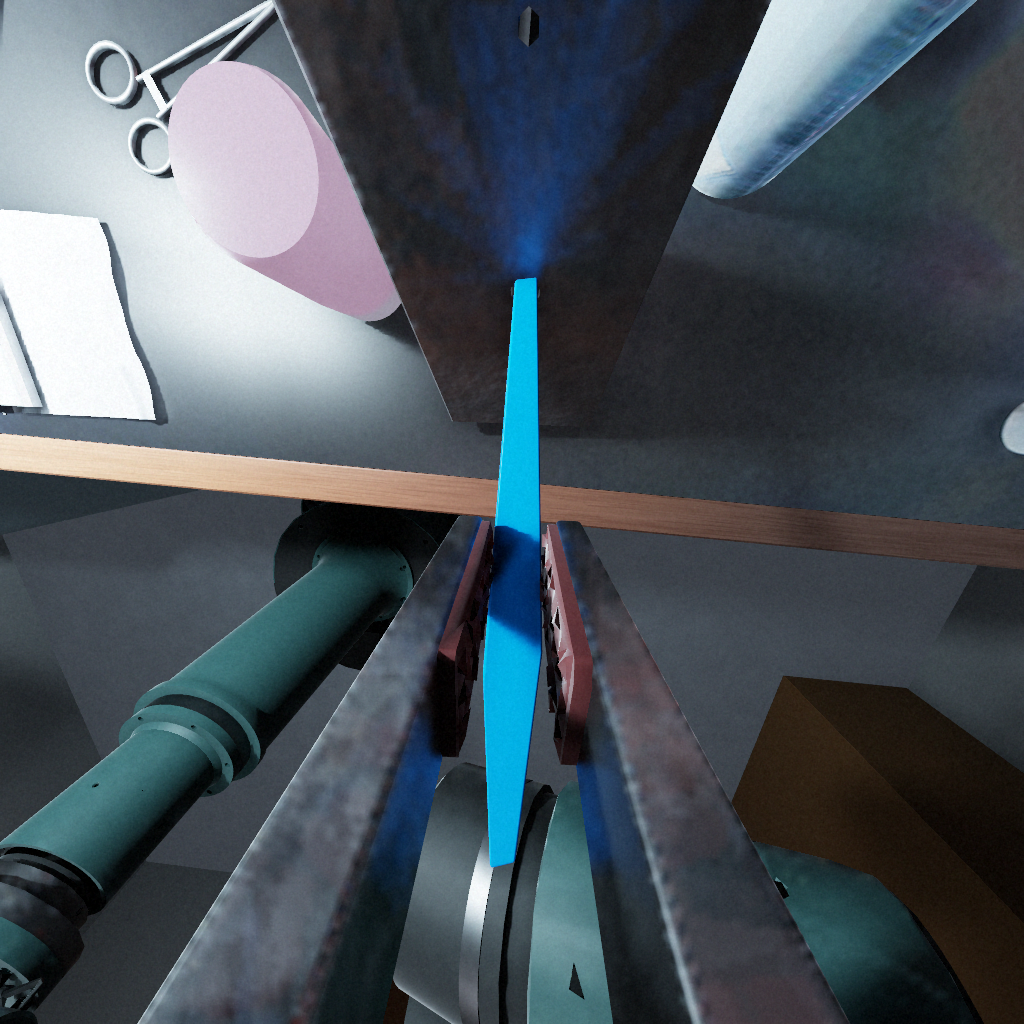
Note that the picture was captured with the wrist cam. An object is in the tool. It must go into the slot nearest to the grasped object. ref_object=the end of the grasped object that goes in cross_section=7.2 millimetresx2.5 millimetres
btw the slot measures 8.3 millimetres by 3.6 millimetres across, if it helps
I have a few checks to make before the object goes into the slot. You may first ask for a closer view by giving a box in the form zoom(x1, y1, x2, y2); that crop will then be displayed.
zoom(440, 200, 630, 390)
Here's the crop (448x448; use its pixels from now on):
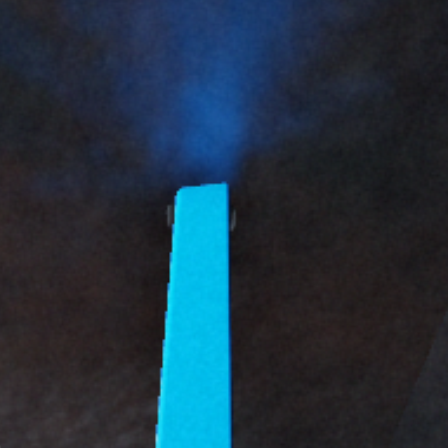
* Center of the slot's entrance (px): x=201, y=218
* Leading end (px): x=203, y=189
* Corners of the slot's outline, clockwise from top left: x=166, y=203, x=236, y=205, x=234, y=231, x=167, y=230
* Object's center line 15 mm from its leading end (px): x=199, y=309
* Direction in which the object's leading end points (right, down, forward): [0.04, -0.99, 0.13]
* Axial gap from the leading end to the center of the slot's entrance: 2 mm
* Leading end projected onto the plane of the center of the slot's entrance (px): x=204, y=178
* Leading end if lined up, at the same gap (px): x=200, y=228

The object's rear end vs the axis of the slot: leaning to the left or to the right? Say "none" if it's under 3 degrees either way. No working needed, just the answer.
none

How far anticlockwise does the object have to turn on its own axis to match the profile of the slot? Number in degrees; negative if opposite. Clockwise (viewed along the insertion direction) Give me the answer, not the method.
+3

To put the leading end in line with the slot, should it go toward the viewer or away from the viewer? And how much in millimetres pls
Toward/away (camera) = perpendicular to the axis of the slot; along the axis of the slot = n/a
Away, 5 mm

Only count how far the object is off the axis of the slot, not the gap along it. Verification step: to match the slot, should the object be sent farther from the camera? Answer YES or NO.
YES

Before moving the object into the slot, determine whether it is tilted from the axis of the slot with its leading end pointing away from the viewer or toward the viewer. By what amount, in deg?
Toward, 5 degrees

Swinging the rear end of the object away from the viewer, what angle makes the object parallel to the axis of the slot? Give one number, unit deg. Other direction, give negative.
-5
